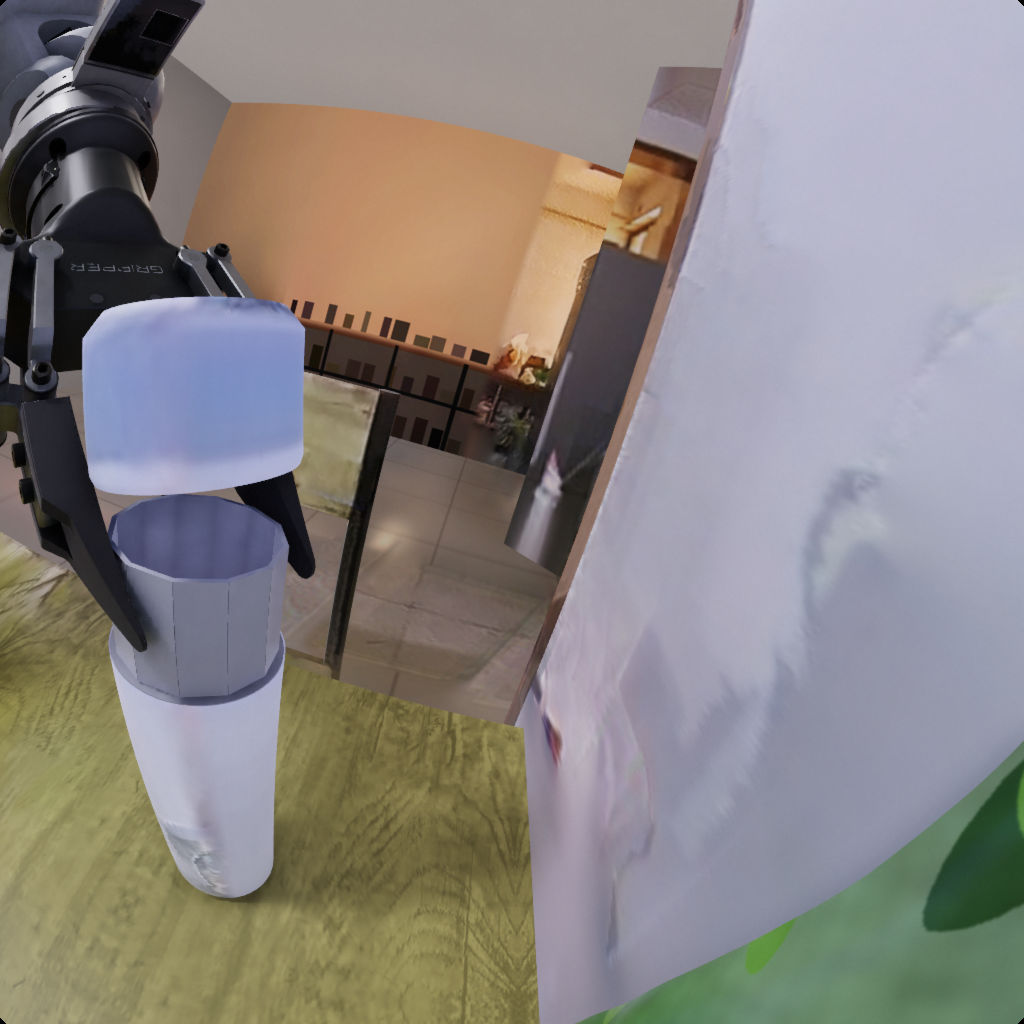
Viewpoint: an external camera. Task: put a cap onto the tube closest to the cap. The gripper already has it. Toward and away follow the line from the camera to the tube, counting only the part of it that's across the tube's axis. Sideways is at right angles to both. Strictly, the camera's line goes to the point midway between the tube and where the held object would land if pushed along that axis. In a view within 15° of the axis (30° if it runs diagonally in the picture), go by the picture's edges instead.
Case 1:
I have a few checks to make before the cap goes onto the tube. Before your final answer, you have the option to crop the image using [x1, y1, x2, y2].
[0, 300, 390, 690]
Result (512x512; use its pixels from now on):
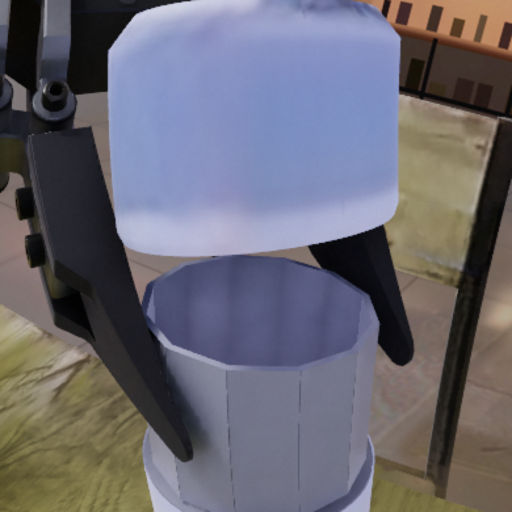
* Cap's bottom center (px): x=257, y=219
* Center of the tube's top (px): x=259, y=304
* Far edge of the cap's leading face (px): x=264, y=196
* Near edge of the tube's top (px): x=258, y=372
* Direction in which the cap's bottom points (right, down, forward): [-0.07, 0.96, 0.28]
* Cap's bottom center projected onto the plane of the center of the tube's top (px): x=252, y=299

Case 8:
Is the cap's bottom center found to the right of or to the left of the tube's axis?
Left

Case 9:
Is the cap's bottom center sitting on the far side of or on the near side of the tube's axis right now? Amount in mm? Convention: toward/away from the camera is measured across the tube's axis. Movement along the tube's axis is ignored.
2 mm to the far side

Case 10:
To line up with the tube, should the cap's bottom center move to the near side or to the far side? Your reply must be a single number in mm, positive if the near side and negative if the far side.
2

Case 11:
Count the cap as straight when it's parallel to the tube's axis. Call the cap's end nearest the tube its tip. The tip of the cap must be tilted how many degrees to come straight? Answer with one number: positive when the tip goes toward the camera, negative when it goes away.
-9°

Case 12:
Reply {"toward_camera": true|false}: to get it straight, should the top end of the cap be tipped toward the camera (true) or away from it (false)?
{"toward_camera": true}
